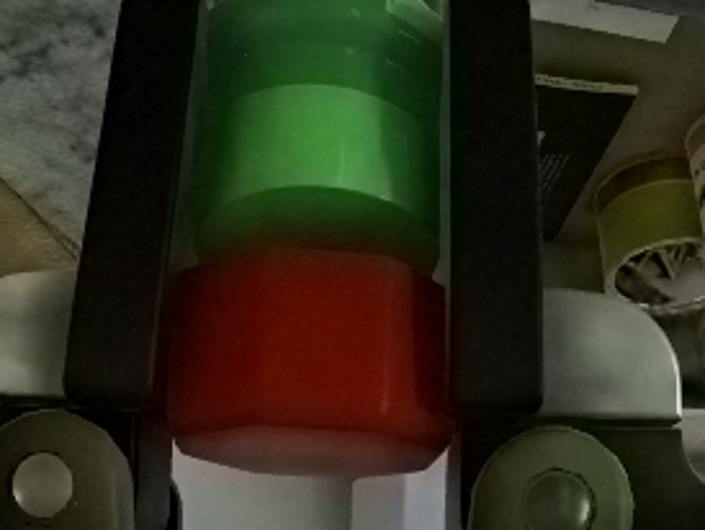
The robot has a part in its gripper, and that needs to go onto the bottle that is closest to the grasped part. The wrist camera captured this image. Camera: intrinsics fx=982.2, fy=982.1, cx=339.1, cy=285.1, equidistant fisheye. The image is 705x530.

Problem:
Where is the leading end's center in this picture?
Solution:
(315, 301)
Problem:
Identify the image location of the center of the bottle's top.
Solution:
(315, 258)
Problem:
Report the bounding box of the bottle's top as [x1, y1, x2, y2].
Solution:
[191, 184, 440, 318]
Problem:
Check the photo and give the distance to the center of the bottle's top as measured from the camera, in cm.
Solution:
8.7 cm
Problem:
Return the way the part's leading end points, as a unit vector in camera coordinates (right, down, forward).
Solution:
[0.04, -0.93, 0.37]
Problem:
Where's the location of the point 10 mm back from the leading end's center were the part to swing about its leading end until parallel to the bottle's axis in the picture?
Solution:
(309, 408)
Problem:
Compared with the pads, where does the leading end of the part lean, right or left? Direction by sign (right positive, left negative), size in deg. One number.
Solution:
-0.1
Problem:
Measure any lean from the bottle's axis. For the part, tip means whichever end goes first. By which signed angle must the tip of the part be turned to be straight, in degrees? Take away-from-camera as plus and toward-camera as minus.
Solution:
+8.8°
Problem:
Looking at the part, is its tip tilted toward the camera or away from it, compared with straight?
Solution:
toward
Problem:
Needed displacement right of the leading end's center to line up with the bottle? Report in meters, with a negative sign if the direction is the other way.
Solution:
0.000
